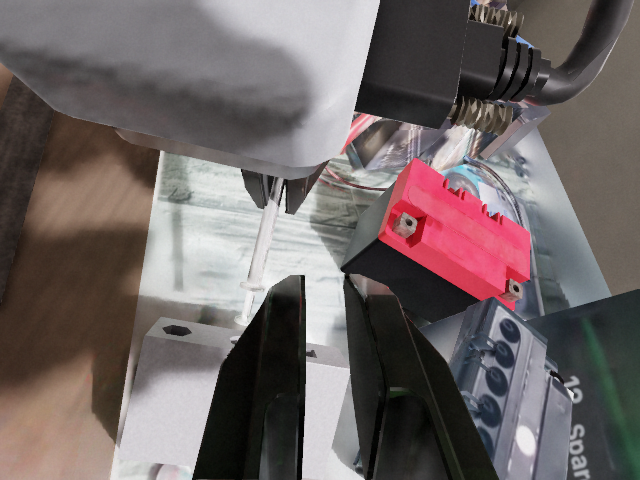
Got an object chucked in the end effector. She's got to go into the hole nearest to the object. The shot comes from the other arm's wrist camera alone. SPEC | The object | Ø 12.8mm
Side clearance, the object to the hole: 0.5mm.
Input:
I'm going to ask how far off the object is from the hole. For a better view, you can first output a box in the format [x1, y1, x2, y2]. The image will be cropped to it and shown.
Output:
[180, 240, 340, 400]
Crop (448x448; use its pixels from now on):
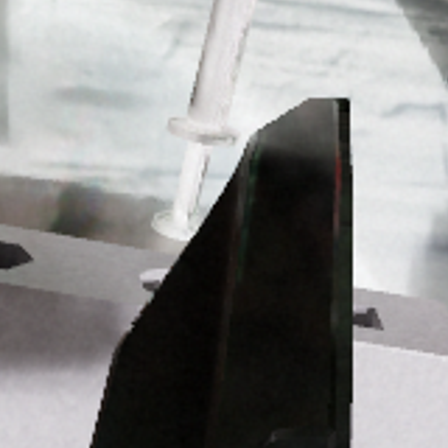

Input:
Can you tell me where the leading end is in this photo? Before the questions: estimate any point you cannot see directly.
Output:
(180, 229)

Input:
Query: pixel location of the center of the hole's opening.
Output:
(179, 285)

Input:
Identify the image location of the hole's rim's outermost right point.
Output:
(219, 292)

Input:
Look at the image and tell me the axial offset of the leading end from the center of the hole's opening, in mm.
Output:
8.4

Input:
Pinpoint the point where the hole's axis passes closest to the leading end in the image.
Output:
(190, 238)

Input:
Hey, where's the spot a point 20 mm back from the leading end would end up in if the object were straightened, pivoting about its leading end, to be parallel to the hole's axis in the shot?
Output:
(206, 119)

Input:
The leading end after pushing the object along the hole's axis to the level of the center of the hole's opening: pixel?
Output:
(169, 275)

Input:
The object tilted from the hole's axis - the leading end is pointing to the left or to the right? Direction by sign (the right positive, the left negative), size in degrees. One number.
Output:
0

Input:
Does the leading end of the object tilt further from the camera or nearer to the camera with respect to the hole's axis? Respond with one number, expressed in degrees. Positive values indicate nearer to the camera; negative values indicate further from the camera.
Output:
-1
